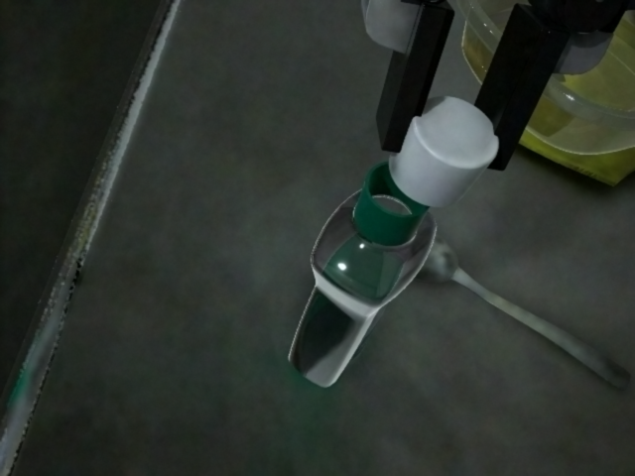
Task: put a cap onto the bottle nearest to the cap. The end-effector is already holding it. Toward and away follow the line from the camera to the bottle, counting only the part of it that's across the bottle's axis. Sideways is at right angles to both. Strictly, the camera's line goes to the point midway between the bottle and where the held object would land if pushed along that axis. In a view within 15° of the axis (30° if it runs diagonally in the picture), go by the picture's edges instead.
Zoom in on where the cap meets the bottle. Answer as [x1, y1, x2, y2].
[320, 100, 490, 270]
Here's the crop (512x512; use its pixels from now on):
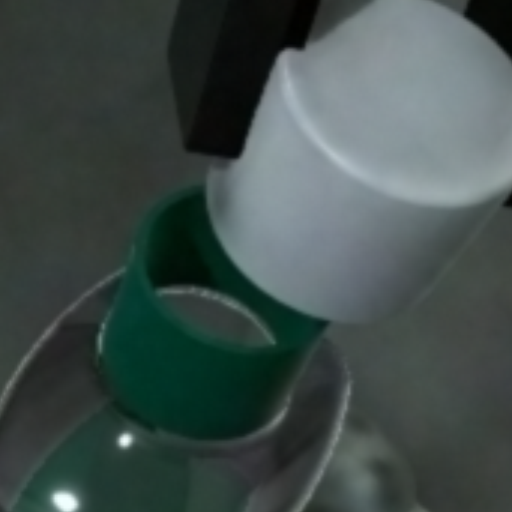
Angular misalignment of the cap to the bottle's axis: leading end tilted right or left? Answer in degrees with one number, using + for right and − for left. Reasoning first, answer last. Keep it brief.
Leading end at (325, 217)
10 mm back along its center line: (371, 149)
If it were straight, that would be at (362, 144)
The difference has a component of 10.7 px right
At about 11.63 px/mm, that's 10.7 / 11.63 = 0.9 mm
Its back end leans asin(0.9 / 10) = 5° that way, so its leading end points left
Answer: -5
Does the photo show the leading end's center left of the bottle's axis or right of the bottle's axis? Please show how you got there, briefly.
Leading end at (325, 217), bottle at (238, 265)
Gap along the axis ≈ 6.3 mm
Pushed straight on, it lands at (304, 258)
Its miss has a component of 56.5 px right
Scale that way ≈ 10.58 px/mm
Offset = 56.5 / 10.58 = 5.3 mm
Answer: Right
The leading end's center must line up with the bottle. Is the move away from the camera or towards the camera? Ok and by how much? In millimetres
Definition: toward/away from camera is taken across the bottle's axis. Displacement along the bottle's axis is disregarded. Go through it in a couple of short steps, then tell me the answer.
Leading end at (325, 217), bottle at (238, 265)
Gap along the axis ≈ 6.3 mm
Pushed straight on, it lands at (304, 258)
Its miss has a component of 34.1 px away from the camera
Scale that way ≈ 7.98 px/mm
Offset = 34.1 / 7.98 = 4.3 mm
Answer: Towards, 4.3 mm
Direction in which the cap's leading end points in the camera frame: [-0.22, 0.48, 0.85]
